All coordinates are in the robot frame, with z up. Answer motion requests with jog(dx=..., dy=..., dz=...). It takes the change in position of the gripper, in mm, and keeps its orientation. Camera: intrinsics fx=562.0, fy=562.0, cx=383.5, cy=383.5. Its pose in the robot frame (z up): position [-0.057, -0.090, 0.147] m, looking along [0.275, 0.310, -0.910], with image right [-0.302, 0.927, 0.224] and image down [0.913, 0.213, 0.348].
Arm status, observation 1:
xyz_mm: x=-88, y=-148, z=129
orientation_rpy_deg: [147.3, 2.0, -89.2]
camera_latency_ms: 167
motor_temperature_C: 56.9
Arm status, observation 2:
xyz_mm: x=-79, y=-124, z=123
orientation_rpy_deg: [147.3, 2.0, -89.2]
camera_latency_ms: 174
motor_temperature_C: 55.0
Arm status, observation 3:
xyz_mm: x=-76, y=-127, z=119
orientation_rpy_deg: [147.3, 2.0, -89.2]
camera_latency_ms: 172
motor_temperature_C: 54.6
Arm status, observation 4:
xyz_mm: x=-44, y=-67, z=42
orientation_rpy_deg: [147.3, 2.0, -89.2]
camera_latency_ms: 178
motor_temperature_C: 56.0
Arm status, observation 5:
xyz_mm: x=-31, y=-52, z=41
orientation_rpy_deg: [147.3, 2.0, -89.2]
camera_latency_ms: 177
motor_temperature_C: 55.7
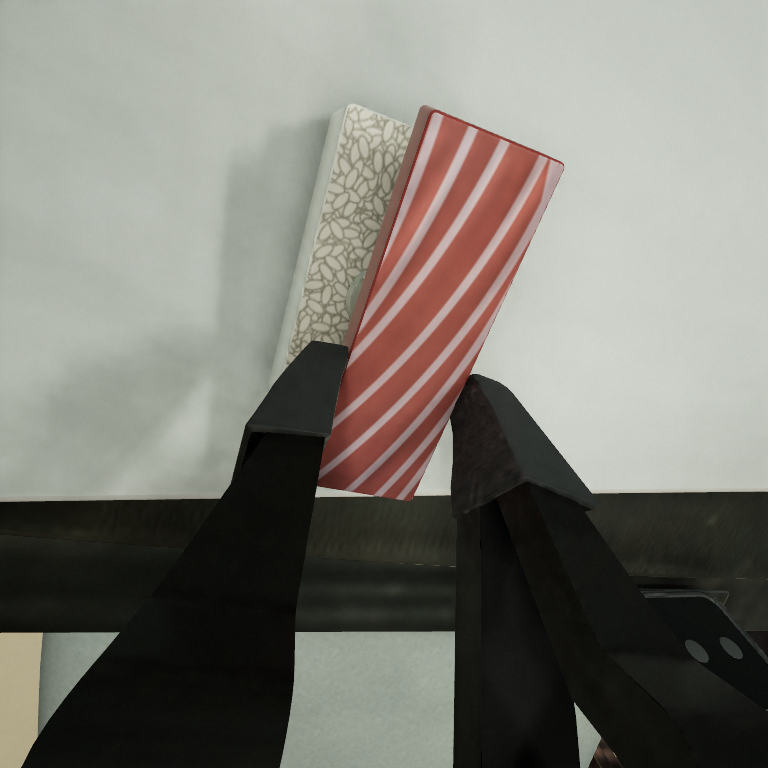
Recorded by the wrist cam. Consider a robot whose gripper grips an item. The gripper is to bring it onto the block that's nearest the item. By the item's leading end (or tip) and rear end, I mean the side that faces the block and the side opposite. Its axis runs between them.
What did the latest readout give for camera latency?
177 ms

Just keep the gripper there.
jog(dx=0, dy=0, dz=0)

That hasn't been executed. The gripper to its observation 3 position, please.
jog(dx=-45, dy=-75, dz=78)
